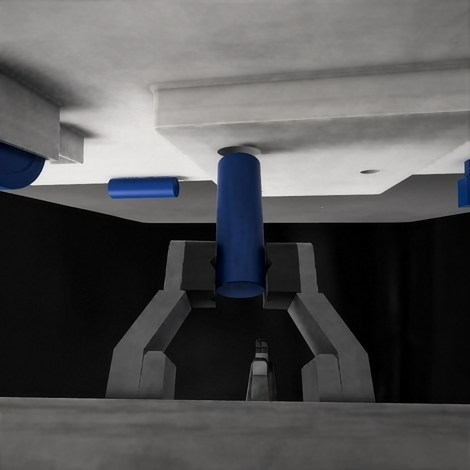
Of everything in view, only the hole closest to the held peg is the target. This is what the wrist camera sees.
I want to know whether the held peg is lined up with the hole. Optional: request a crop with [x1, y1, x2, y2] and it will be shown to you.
[120, 100, 330, 310]
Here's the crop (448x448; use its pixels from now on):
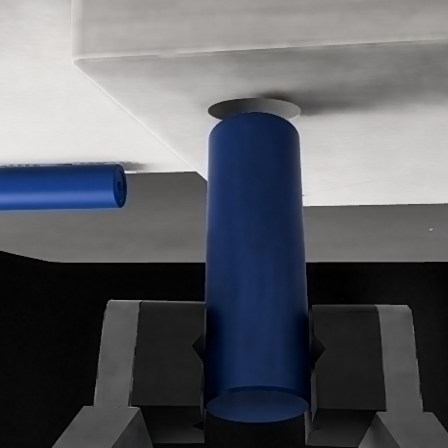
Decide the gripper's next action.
Swing the held peg's tail end 24.8° away from the camera, pivoting on its leading end. Shift the held peg 4.8 mm away from the camera. Then push it straight in.
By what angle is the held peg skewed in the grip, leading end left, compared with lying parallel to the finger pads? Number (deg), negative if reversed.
+1.1
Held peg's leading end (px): (254, 139)
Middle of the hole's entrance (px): (254, 112)
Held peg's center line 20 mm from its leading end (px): (255, 237)
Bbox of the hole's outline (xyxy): [208, 98, 300, 123]
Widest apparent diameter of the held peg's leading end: 91 px
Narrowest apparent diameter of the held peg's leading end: 58 px
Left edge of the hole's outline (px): (208, 112)
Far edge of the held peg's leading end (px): (254, 167)
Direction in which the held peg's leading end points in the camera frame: [-0.01, -0.89, 0.45]
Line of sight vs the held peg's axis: 51.7°
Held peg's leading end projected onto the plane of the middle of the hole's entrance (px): (254, 104)
